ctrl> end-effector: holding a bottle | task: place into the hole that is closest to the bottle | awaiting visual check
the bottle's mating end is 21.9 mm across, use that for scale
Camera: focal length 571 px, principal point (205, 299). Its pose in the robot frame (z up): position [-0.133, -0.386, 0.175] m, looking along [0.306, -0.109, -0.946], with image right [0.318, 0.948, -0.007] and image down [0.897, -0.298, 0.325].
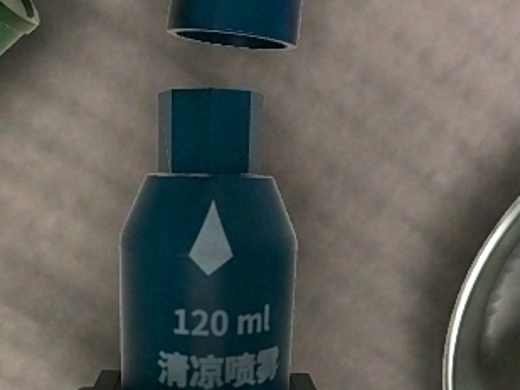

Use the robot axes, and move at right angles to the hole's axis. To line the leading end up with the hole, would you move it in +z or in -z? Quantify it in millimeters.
Can't tell exactly from this view: probably between 4.0 mm -z and 10.0 mm +z. I'd look again from closer, or from another side.

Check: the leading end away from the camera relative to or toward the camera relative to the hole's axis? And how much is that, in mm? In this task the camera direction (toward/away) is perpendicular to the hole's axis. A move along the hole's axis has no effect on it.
Hard to tell from this view: probably between 14.0 mm toward and 0.0 mm. I'd look again from closer, or from another side.

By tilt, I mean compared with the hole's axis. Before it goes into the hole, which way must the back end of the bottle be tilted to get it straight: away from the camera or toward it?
The back end must be tilted 5.1° away from the camera.

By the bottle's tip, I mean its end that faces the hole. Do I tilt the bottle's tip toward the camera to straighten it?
Yes.

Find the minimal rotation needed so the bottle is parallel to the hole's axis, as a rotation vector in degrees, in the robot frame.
[2, 5, -6]

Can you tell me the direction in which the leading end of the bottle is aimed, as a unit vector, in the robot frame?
[-0.94, 0.33, -0.09]

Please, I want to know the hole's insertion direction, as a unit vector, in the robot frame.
[-0.90, 0.43, 0.00]

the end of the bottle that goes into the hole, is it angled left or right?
left
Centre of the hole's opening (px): (231, 40)
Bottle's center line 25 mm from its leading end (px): (208, 206)
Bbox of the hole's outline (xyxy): [176, 30, 287, 49]
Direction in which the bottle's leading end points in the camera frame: [0.02, -0.97, -0.24]
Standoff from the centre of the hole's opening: 11.7 mm
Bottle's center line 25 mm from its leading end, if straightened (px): (198, 204)
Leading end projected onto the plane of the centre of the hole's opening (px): (217, 37)
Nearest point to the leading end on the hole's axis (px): (224, 96)
